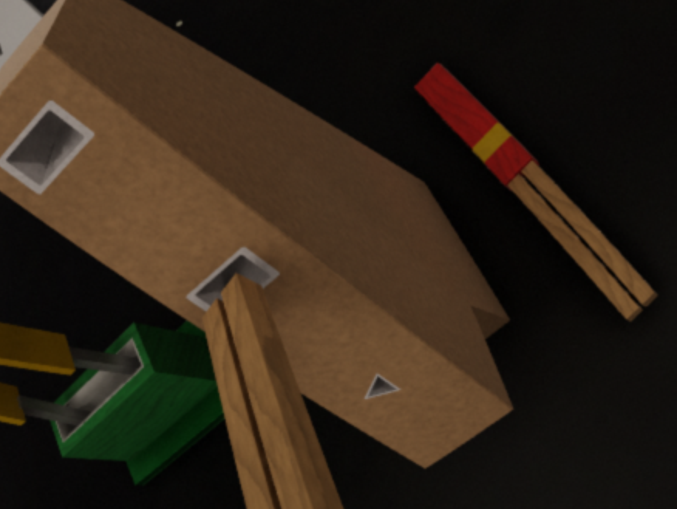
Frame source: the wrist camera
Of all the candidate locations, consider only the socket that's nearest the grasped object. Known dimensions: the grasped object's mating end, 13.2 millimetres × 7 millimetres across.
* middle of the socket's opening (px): [232, 285]
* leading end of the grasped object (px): [231, 301]
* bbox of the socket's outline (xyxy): [194, 253, 271, 315]
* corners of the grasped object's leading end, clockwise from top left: [236, 271], [262, 285], [227, 330], [201, 317]
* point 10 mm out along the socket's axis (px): [234, 314]
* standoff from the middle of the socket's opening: 8.2 mm
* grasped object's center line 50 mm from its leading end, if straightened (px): [244, 492]
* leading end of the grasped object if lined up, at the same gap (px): [234, 309]
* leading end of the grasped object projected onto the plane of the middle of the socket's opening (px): [230, 278]
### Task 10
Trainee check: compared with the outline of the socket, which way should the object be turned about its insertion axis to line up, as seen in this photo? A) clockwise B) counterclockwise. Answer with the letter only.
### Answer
A
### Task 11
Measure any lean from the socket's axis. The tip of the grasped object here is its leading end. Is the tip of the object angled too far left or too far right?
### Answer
Too far left
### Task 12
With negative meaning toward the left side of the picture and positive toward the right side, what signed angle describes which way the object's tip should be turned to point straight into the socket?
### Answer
+7°
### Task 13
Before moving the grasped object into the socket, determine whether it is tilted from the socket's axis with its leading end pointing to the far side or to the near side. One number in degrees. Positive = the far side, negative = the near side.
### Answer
+7
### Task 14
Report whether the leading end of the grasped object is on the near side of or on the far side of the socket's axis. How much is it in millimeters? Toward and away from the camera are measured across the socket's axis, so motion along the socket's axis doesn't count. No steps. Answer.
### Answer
near side, 2.2 mm
